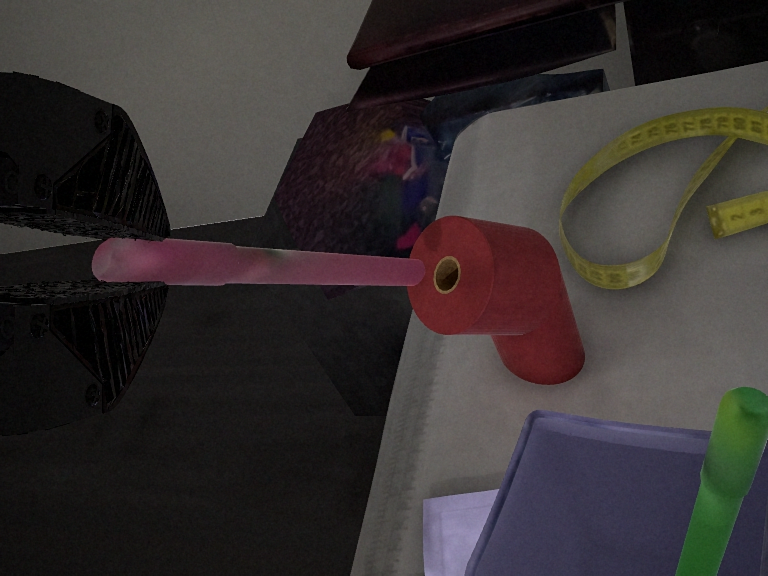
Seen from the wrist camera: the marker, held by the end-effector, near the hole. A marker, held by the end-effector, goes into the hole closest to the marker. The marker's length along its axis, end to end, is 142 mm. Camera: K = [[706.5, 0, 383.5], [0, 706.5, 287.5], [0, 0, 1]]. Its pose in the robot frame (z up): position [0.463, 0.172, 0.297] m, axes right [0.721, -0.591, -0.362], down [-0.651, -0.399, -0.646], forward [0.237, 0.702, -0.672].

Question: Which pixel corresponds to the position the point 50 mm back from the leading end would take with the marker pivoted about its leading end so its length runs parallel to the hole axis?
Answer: (320, 263)

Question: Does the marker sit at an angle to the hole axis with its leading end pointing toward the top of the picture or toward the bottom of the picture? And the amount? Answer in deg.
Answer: up, 1°

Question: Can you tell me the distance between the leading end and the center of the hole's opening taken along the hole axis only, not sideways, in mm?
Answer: 14.8 mm

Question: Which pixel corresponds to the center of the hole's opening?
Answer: (446, 275)

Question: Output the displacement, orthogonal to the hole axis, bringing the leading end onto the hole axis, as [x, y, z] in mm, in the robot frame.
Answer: [0.3, -1.8, 0.3]

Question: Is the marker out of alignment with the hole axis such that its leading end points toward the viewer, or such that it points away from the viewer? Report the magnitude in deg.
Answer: away, 12°

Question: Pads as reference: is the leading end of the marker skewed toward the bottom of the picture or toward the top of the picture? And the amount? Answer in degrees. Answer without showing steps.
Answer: 0°

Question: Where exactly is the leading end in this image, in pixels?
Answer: (418, 272)

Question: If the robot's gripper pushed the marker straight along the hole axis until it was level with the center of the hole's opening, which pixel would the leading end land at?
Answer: (443, 274)

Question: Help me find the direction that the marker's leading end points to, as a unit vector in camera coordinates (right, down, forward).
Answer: [0.60, 0.01, 0.80]

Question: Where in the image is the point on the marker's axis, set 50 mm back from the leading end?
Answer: (339, 268)

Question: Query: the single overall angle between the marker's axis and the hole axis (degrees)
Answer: 12°
